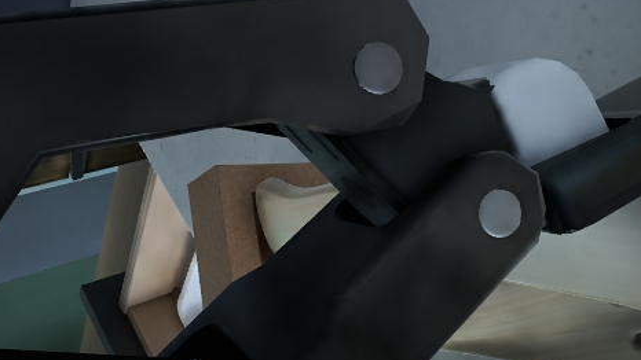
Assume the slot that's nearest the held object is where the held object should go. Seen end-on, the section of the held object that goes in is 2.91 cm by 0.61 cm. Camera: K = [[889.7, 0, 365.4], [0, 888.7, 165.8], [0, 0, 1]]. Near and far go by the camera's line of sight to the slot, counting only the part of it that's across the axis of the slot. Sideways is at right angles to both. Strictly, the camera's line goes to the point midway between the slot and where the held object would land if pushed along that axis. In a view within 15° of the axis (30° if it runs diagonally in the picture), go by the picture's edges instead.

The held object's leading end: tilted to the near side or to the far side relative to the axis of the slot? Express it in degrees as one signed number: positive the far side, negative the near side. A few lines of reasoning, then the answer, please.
Leading end at (266, 219)
50 mm back along its center line: (320, 224)
If it were straight, that would be at (336, 184)
The difference has a component of 29.1 px to the near side
At about 2.79 px/mm, that's 29.1 / 2.79 = 10.4 mm
Its back end leans asin(10.4 / 50) = 12° that way, so its leading end points to the far side
Final answer: 12

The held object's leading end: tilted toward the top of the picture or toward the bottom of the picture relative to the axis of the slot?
up

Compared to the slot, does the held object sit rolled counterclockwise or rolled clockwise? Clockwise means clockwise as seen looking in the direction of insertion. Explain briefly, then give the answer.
Across its leading end, its midline runs from (260, 198) to (272, 239)
Matched to the slot, that would run from (265, 197) to (267, 240)
So it's rolled about 15° counterclockwise
Final answer: counterclockwise
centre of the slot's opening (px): (266, 227)
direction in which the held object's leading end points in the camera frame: [-0.42, 0.02, 0.91]
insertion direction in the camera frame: [-0.52, 0.26, 0.81]
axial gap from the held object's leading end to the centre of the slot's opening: 1.0 mm
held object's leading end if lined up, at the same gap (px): (268, 227)
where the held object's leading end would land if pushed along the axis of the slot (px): (265, 219)
